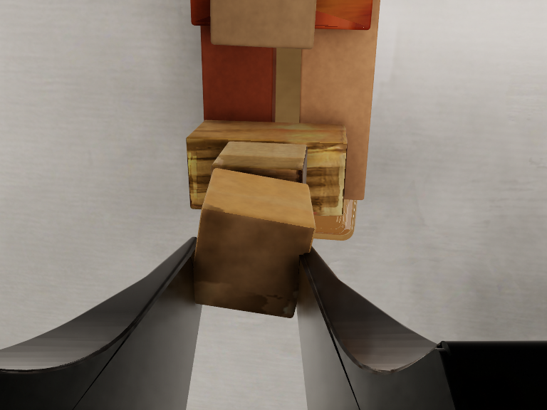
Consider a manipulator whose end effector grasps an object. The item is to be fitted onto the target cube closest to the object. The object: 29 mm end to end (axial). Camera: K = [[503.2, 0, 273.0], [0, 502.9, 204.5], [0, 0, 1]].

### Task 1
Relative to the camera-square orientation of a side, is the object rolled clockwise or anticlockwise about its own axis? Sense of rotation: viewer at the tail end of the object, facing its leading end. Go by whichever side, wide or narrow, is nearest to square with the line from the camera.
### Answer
clockwise

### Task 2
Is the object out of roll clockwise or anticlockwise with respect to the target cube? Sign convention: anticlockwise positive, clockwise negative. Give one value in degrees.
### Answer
-10

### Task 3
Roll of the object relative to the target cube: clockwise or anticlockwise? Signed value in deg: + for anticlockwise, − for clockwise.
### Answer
-10

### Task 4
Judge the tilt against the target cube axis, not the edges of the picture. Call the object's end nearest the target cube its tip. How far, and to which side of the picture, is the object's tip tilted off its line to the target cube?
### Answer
7° to the left

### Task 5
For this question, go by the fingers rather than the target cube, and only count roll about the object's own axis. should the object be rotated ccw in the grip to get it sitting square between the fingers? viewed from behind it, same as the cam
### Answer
yes

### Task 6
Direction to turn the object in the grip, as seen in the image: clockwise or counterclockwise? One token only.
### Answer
counterclockwise
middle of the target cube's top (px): [256, 210]
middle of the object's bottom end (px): [253, 217]
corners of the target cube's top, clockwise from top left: [209, 164], [303, 169], [300, 254], [212, 248]
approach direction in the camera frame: [0.11, -0.38, 0.92]
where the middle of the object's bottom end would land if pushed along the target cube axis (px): [255, 211]
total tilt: 7°
